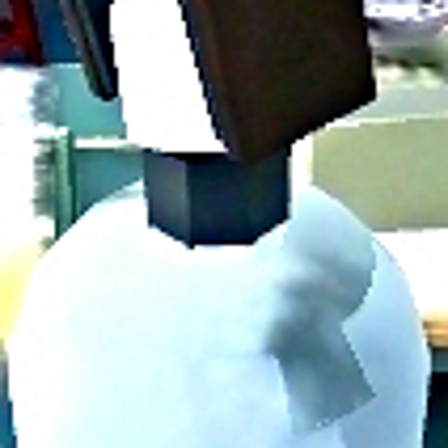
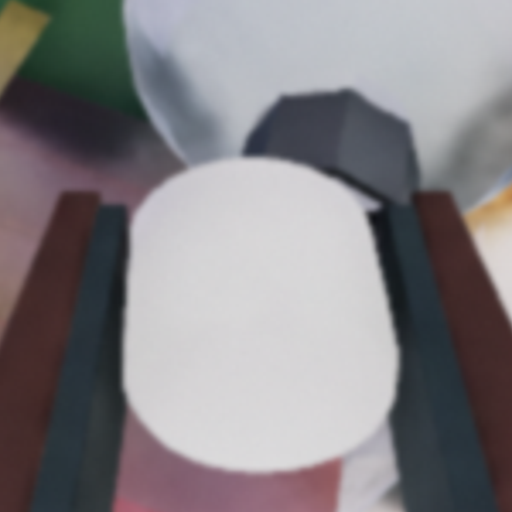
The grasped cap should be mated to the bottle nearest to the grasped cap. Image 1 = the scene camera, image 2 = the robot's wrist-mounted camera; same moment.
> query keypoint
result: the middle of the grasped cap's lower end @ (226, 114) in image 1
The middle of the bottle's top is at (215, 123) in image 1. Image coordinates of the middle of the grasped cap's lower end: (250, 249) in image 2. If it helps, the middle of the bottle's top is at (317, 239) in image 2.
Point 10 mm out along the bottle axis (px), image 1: (214, 63)
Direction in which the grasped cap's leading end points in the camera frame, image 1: [0.16, 0.92, 0.36]
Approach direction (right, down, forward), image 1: [0.05, 0.85, 0.53]
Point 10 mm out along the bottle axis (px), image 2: (304, 304)
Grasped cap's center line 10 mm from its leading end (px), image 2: (252, 321)
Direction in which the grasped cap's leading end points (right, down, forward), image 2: [-0.01, -0.56, 0.83]
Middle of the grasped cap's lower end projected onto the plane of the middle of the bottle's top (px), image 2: (259, 214)
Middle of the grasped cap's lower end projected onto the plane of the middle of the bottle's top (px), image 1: (226, 149)
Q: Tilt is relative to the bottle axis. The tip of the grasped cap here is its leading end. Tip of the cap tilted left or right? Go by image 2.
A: Left
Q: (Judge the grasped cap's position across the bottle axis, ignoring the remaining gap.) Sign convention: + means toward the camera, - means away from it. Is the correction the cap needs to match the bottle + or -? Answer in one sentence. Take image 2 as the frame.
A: The correction is -.
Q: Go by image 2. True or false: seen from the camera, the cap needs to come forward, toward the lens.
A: False
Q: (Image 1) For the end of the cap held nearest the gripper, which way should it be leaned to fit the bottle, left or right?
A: right
